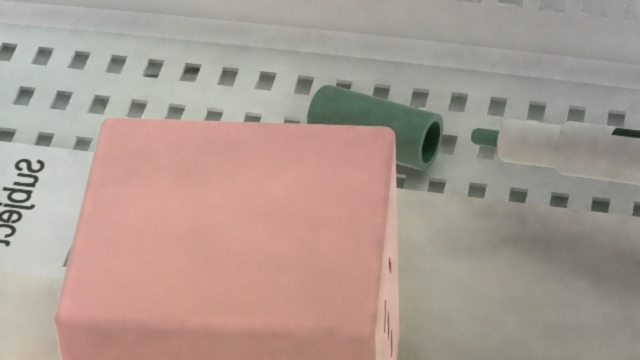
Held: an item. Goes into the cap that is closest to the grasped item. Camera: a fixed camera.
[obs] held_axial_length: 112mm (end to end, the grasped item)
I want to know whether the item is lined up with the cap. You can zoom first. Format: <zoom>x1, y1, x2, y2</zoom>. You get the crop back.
<zoom>350, 0, 630, 280</zoom>
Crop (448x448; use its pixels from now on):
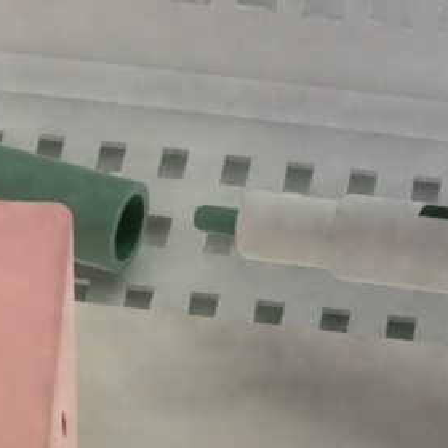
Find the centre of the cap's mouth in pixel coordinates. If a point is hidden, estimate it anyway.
(129, 227)
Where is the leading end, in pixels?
(194, 217)
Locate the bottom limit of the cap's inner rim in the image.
(120, 261)
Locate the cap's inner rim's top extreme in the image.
(138, 193)
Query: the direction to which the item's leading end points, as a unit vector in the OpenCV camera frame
[-0.89, -0.13, 0.44]
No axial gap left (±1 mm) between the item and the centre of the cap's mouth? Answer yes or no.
No
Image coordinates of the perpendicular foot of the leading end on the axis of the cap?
(203, 247)
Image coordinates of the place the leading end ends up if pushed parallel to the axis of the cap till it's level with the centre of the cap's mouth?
(120, 196)
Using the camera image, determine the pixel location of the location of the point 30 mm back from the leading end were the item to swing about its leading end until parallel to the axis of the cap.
(389, 269)
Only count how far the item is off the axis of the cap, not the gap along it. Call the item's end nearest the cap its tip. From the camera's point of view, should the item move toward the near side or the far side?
Toward the far side.
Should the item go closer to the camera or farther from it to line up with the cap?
Farther
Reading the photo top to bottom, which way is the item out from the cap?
Toward the top
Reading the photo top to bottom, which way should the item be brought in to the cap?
Toward the bottom
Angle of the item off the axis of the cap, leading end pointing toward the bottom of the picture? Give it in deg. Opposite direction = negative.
7
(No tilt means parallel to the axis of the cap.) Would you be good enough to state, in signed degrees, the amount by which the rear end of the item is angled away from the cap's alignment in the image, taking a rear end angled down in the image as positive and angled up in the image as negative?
-7°
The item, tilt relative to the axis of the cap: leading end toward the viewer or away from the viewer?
Away
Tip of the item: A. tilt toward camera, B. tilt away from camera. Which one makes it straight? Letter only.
A
